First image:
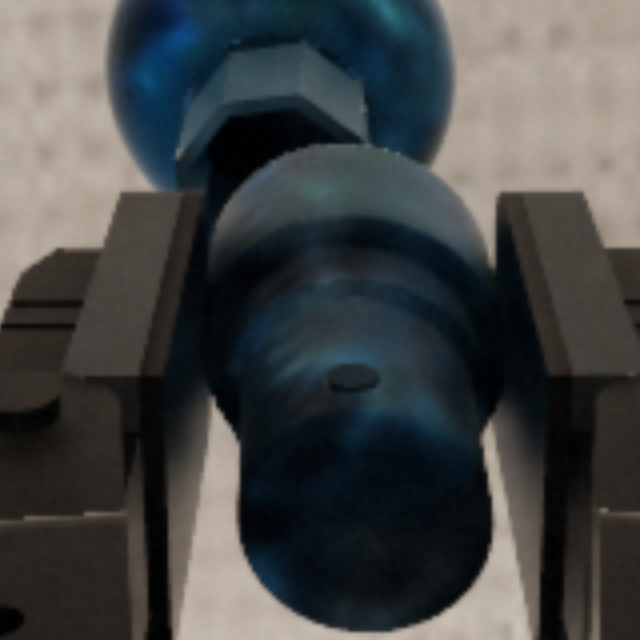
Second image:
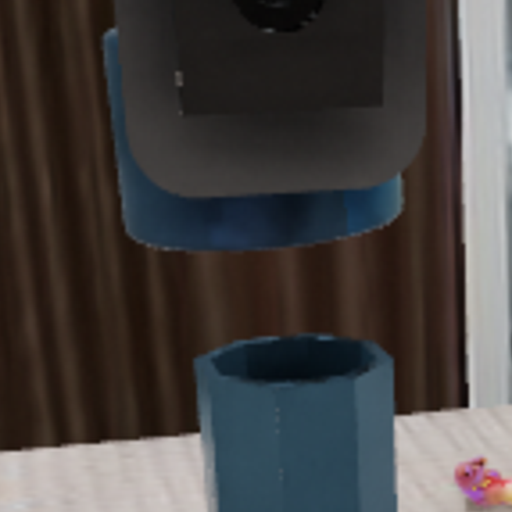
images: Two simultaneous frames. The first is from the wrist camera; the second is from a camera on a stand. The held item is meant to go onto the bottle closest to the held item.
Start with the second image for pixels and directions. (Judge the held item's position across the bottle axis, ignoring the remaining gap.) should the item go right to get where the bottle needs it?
yes
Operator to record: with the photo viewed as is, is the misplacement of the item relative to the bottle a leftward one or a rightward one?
Leftward
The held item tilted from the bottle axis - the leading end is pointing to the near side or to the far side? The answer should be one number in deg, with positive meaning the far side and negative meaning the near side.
0
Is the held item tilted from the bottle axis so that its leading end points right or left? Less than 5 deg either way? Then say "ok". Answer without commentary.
ok
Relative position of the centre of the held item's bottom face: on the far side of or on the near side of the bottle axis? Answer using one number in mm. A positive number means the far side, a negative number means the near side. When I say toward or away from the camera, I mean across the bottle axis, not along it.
-7.1
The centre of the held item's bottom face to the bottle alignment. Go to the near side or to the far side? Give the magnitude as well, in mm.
Far side, 7.1 mm
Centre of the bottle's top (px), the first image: (274, 189)
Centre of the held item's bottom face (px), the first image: (349, 270)
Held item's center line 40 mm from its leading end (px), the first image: (350, 511)
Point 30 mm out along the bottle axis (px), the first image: (263, 326)
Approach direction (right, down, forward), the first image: [-0.01, -0.34, 0.94]
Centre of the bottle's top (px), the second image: (291, 357)
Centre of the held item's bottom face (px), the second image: (265, 224)
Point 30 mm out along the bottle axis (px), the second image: (270, 24)
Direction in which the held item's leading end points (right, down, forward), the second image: [0.05, 0.92, 0.39]
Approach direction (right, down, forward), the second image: [0.04, 0.92, 0.40]
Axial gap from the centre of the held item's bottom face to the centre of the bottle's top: 14.1 mm
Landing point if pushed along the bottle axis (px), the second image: (276, 380)
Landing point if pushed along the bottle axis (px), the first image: (348, 210)
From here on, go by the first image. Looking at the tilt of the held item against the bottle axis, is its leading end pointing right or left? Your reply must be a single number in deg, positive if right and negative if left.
0
